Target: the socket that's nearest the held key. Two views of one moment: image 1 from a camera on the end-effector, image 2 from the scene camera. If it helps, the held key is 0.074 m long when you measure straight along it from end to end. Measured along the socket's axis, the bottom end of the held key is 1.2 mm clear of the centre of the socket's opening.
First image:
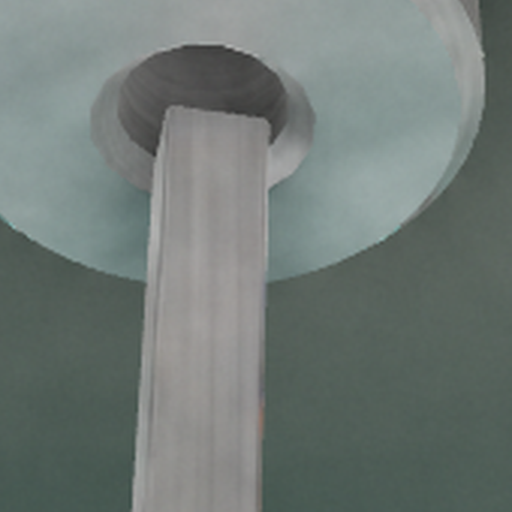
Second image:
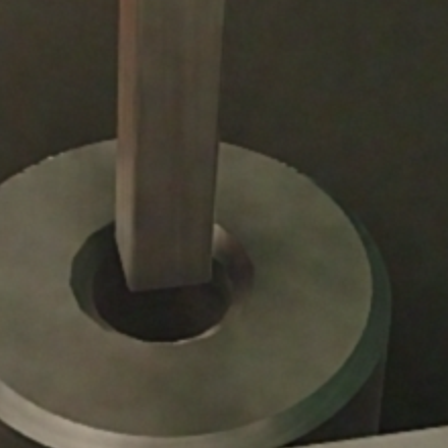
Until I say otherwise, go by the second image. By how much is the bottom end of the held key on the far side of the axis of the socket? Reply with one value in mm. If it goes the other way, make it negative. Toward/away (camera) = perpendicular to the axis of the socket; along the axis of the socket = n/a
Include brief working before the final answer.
The second image: leading end at (162, 261), socket at (161, 276)
The first image: leading end at (210, 141), socket at (202, 127)
Let g be the gap along the axis, d the offset away from the second image's camera, and s the offset to the right in the second image
s ≈ 0.0 mm
In the second image it looks 1.4 mm out along the axis: 0.7 g + 0.72 d = 1.4
In the first image it looks 0.7 mm across the axis (right is positive): 0.94 d - 0.34 s = 0.7
Solving: g = 1.2 mm, d = 0.7 mm
So: 0.7
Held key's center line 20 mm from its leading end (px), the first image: (201, 351)
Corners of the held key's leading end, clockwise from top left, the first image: (167, 99), (271, 113), (251, 181), (153, 168)
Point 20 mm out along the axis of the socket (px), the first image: (196, 332)
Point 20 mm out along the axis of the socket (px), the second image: (163, 120)
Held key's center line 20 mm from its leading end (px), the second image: (168, 106)
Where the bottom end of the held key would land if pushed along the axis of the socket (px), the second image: (162, 270)
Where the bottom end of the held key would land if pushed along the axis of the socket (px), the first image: (211, 130)
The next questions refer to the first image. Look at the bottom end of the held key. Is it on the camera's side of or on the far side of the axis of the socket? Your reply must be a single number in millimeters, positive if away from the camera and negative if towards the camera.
0.3
